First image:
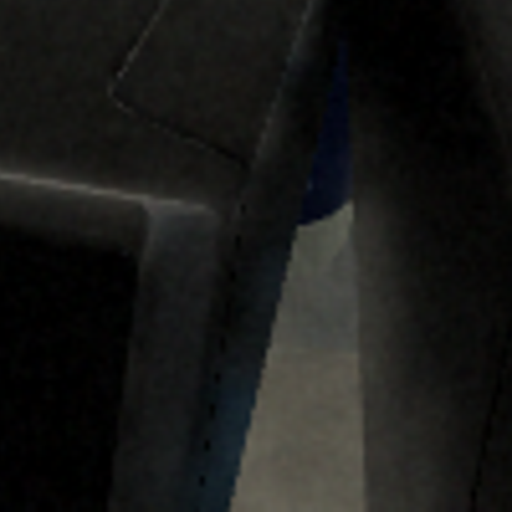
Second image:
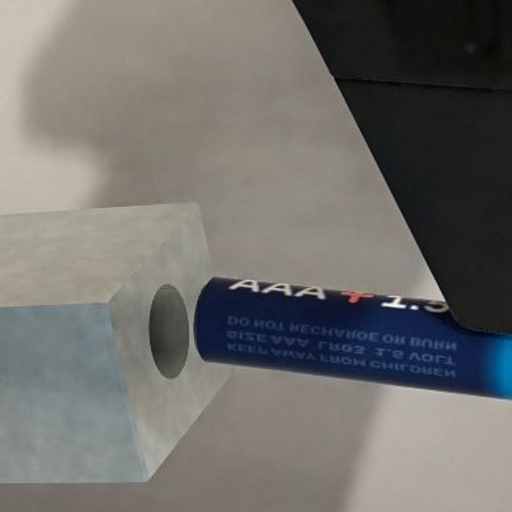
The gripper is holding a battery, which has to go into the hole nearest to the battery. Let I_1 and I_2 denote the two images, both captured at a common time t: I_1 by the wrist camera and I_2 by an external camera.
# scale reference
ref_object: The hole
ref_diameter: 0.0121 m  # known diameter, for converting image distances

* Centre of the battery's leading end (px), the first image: [278, 170]
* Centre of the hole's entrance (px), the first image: [269, 201]
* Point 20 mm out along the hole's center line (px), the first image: [304, 13]
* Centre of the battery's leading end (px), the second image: [207, 318]
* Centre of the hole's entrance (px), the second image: [169, 331]
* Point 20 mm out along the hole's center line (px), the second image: [317, 325]
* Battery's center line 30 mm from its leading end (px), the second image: [440, 346]
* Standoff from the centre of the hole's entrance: 5.6 mm
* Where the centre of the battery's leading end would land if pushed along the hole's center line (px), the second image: [166, 320]
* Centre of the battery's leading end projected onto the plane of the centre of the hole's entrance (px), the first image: [269, 221]

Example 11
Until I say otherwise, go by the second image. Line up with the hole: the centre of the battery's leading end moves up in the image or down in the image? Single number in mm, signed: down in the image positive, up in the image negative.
+1.4

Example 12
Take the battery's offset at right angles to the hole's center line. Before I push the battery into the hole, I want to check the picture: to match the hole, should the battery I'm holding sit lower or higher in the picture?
lower

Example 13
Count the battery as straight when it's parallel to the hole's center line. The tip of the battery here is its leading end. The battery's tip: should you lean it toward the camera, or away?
away

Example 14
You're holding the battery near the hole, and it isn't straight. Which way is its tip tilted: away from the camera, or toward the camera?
toward

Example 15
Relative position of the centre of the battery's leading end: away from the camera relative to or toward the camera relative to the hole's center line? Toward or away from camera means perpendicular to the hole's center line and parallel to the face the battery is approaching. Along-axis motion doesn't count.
Toward

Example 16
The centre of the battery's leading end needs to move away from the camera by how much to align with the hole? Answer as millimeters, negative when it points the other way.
+0.7

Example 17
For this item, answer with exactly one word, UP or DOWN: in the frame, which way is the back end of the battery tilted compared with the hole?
DOWN

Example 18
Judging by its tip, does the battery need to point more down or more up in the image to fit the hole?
down
